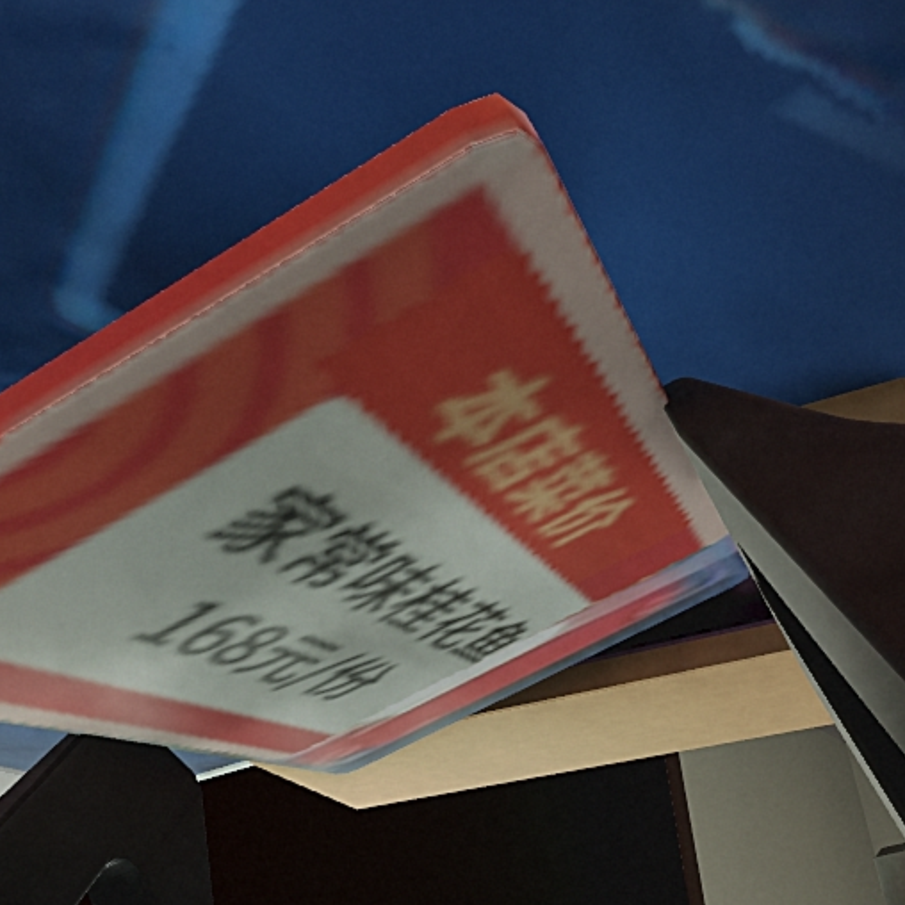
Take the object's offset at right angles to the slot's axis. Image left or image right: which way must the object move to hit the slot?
Image left
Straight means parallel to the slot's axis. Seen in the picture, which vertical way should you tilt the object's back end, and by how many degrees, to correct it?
Up, 9°
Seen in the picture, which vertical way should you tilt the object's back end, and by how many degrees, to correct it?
Up, 9°
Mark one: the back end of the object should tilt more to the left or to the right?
left
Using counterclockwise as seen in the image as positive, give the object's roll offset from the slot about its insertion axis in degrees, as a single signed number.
14
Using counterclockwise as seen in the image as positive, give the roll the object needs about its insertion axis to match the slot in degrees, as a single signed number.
-14
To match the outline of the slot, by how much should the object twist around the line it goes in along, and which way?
Clockwise, 14°.
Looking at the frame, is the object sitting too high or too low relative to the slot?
Too low
